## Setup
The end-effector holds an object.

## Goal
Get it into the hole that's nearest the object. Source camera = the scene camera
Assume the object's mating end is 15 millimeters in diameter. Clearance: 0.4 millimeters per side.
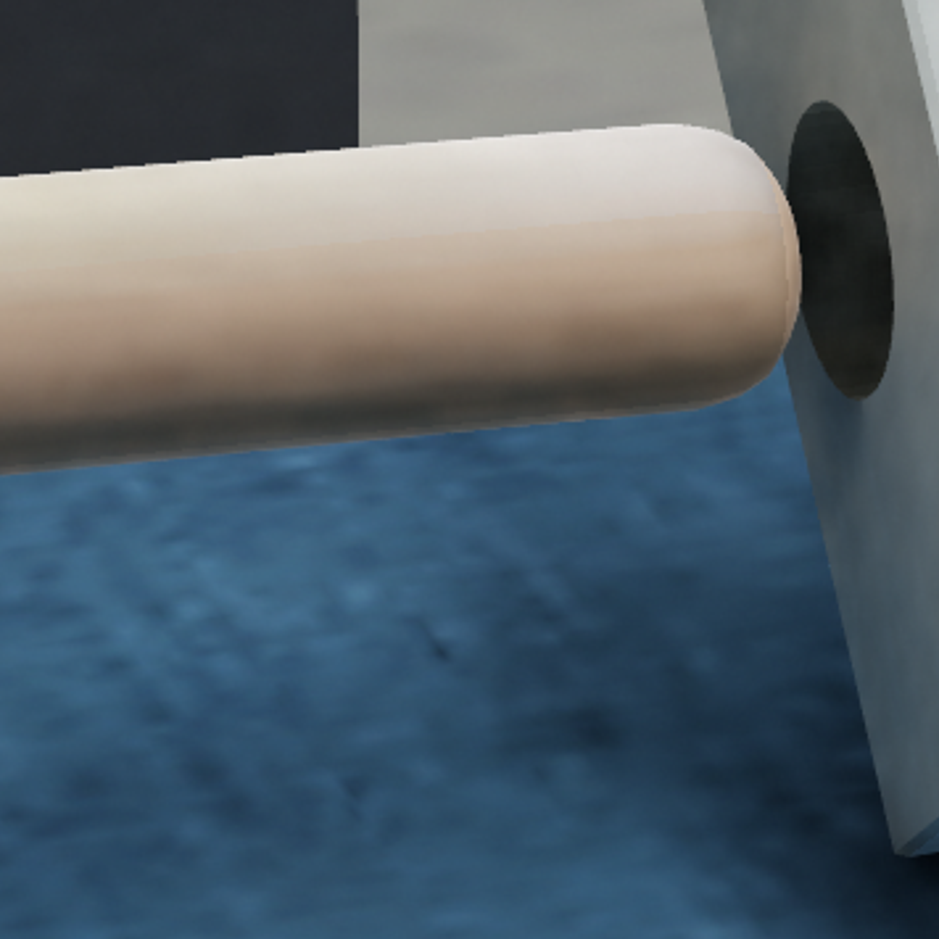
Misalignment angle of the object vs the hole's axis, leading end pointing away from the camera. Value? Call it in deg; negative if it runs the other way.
1
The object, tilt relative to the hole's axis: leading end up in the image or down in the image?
Down
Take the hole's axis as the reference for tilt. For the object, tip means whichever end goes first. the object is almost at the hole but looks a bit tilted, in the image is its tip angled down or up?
its tip is angled down.
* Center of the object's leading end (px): x=775, y=258
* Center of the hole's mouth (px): x=839, y=250
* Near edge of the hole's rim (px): x=889, y=243
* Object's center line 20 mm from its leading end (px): x=403, y=292
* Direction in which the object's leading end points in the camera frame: [0.93, -0.08, 0.35]
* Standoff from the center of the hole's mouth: 4 mm
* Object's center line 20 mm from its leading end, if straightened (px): x=404, y=311
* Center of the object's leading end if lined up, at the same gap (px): x=775, y=259
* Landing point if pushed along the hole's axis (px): x=839, y=249
